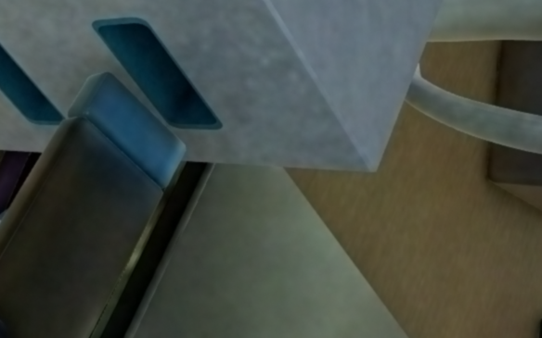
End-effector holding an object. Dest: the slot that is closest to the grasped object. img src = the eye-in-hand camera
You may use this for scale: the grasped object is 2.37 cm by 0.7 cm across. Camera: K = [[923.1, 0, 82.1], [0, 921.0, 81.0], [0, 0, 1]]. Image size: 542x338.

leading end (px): (140, 110)
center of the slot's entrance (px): (158, 76)
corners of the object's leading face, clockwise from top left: (87, 72), (110, 67), (191, 146), (167, 149)
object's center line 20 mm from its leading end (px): (92, 195)
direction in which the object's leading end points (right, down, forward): [0.46, -0.76, 0.47]
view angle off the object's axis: 62 deg
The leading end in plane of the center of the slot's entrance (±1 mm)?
no
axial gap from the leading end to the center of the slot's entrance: 0.0085 m
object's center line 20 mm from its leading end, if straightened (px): (92, 195)
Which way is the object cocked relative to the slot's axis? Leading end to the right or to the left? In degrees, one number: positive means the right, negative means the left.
0
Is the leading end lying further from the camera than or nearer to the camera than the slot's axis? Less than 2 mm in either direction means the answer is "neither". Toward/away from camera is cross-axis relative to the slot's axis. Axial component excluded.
neither
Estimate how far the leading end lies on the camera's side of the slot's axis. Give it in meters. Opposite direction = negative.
0.0001
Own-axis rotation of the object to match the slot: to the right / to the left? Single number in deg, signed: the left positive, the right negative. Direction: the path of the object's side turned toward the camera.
-11
